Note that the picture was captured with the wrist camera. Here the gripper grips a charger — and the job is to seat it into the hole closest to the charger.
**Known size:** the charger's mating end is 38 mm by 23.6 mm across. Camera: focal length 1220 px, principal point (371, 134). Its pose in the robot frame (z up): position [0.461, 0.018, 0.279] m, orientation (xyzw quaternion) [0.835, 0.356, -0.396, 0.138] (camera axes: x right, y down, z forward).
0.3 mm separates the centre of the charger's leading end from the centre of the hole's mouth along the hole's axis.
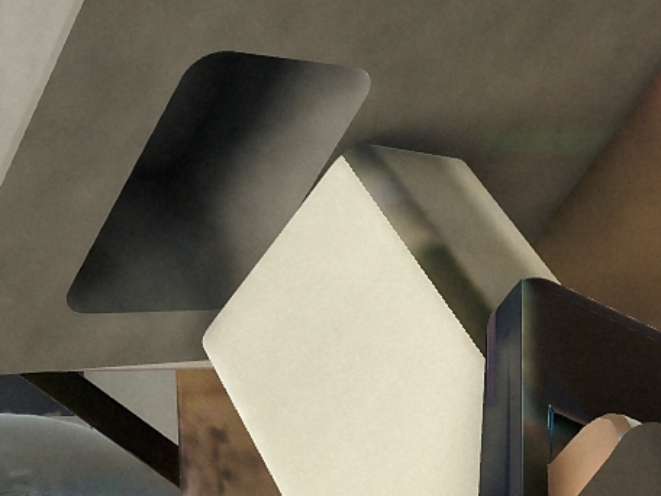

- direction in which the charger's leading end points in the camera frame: [-0.48, -0.66, 0.57]
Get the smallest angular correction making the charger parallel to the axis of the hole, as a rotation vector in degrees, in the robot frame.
[0, -1, 0]
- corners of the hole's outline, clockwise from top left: (193, 46), (382, 70), (236, 308), (55, 315)
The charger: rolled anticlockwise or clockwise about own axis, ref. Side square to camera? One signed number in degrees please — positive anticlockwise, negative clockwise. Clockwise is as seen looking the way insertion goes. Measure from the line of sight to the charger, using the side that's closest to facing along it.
+35
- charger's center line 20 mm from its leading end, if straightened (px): (405, 371)
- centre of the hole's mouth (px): (218, 194)
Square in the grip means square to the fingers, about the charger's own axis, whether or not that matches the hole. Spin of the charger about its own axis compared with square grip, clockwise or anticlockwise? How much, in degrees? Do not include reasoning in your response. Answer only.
9° clockwise
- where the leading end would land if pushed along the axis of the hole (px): (330, 250)
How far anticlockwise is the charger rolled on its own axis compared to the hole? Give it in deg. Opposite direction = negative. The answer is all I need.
-6
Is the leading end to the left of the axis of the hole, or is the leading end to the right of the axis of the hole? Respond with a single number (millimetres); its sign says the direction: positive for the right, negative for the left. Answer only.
+8
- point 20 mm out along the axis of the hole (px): (291, 325)
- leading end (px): (331, 252)
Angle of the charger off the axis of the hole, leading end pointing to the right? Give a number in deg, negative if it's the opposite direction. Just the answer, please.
-1
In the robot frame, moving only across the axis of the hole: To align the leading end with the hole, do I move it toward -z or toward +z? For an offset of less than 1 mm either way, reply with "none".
+z
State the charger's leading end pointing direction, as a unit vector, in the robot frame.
[-1.00, -0.06, 0.03]
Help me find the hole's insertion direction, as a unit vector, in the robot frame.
[-1.00, -0.06, 0.00]
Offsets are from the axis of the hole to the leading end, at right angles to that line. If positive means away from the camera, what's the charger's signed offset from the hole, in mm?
+22 mm
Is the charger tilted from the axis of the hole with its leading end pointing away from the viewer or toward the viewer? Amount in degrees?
1° toward
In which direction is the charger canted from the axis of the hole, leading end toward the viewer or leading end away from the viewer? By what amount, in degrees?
1° toward
